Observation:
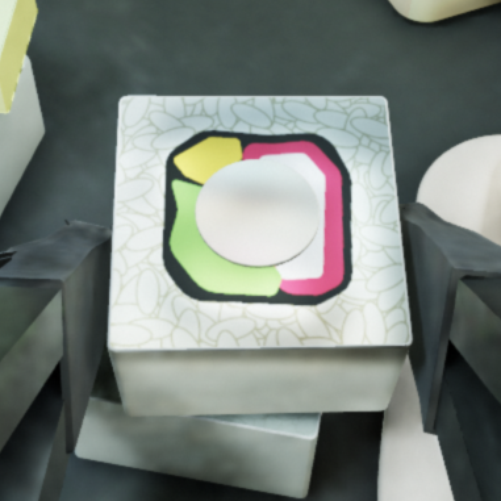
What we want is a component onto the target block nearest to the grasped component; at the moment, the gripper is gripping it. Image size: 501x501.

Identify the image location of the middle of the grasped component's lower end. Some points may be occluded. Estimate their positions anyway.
(254, 294)

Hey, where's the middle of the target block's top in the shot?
(212, 305)

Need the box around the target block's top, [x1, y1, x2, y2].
[52, 189, 354, 439]

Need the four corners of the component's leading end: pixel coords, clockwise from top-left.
(133, 187), (367, 185), (388, 412), (124, 418)

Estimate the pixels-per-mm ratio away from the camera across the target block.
5.6

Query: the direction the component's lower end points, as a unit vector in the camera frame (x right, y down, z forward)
[-0.06, 0.48, 0.88]

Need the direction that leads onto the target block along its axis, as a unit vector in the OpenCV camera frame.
[-0.06, 0.57, 0.82]

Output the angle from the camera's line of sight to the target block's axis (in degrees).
32.0

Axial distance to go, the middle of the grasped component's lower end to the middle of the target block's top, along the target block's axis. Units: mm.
3.5 mm

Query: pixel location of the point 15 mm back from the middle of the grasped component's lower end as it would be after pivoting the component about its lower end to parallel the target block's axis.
(257, 234)

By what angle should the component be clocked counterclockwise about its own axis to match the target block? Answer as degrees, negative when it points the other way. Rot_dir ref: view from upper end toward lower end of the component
-12.5

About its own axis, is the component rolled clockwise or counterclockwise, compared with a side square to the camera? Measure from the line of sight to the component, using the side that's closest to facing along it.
counterclockwise

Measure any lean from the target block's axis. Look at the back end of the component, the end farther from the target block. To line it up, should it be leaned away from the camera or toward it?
Away

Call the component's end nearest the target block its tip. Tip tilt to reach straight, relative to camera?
6.0° toward the camera.

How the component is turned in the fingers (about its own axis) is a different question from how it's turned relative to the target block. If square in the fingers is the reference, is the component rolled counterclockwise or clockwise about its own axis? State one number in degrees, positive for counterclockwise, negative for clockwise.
+0.7
